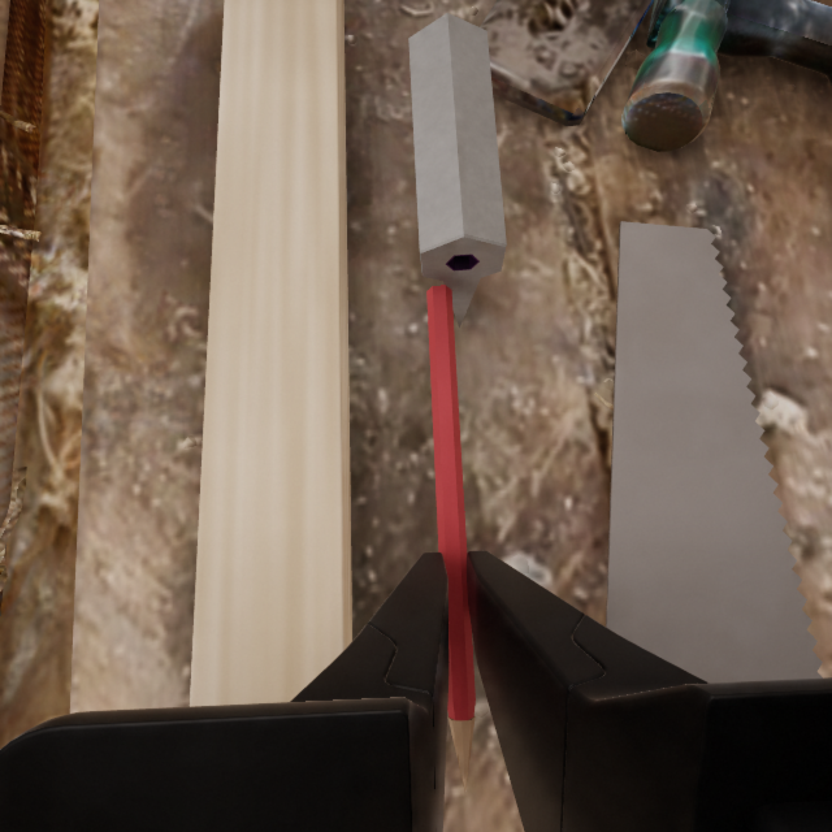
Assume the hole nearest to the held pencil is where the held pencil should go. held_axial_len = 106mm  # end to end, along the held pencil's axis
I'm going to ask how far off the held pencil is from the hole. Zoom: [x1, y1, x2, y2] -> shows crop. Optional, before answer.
[350, 230, 550, 430]
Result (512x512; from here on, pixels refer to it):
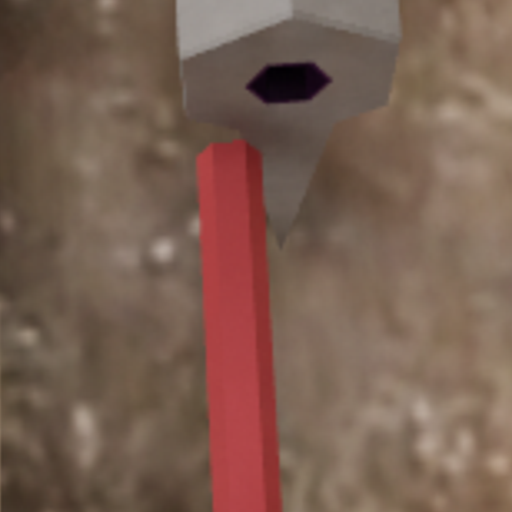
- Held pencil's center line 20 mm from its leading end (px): [239, 358]

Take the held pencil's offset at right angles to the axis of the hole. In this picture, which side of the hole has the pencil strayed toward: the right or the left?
It has strayed toward the left.

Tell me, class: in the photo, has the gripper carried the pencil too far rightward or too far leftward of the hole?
It has carried it too far leftward.
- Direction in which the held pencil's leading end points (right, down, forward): [-0.04, -0.97, 0.23]
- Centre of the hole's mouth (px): [288, 83]

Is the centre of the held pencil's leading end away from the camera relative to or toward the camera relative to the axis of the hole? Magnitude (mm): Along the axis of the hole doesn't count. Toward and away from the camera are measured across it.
8 mm away

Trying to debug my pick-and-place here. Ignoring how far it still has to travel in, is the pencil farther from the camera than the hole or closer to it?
Farther
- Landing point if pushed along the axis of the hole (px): [227, 129]
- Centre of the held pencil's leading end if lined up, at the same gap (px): [290, 110]
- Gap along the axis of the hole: 3 mm
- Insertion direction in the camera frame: [-0.05, -0.98, 0.22]
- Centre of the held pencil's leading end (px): [229, 154]
